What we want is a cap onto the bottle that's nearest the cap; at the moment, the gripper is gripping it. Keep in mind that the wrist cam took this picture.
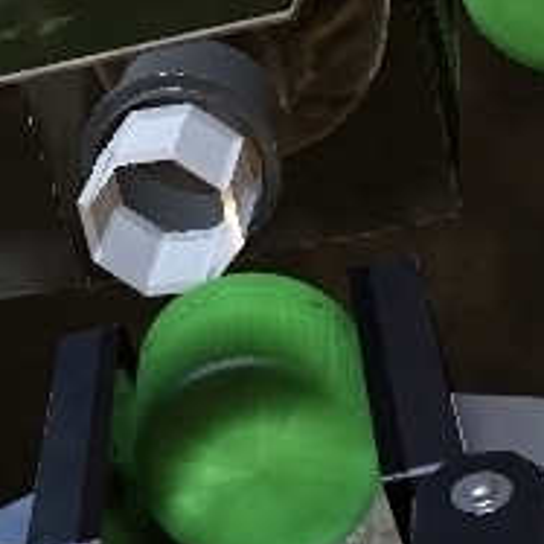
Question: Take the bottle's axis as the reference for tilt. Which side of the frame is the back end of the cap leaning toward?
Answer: Right

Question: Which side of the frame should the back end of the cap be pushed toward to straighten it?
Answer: Left

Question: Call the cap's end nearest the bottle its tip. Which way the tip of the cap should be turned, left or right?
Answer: It should be turned to the right.

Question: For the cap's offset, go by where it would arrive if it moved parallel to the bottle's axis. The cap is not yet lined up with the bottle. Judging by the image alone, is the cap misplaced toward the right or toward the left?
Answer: Toward the right

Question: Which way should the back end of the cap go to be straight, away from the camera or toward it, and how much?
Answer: Away from the camera, 3 degrees.

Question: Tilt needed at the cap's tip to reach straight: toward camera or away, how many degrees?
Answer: Toward, 3°

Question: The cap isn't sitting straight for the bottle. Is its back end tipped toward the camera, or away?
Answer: Toward

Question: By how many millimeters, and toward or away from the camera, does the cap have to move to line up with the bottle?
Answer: 4 mm toward the camera.
